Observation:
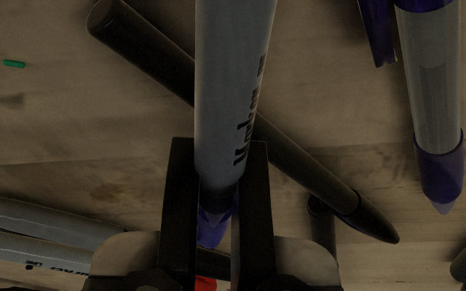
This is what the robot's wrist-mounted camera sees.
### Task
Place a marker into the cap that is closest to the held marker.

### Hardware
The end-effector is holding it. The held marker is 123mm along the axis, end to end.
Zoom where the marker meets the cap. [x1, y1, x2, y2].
[120, 121, 290, 291]
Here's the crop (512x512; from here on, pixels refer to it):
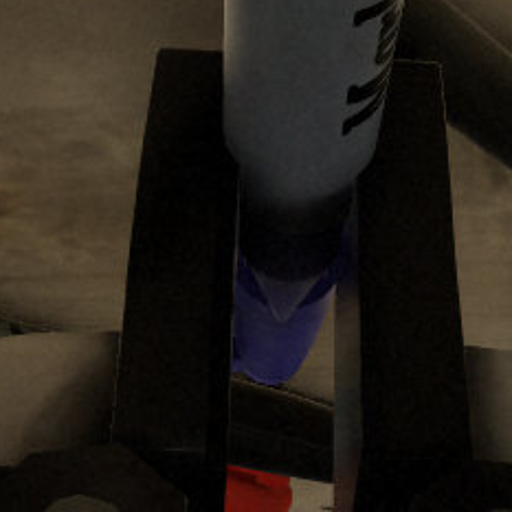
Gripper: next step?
Swing the marker's back end 7° toward the bottom of the picture, pivoting on its leading end. Move the marker 9.6 mm toward the top of the picture. Then guide it straight in.
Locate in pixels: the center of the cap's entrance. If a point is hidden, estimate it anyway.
[287, 254]
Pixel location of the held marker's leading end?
[281, 318]
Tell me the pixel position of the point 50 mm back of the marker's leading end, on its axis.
[309, 44]
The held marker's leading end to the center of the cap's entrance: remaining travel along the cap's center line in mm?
11.6 mm
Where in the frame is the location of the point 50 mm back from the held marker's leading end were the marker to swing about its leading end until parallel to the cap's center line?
[315, 132]
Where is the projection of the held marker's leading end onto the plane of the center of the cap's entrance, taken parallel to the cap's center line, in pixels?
[276, 344]
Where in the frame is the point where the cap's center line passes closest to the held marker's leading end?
[292, 221]
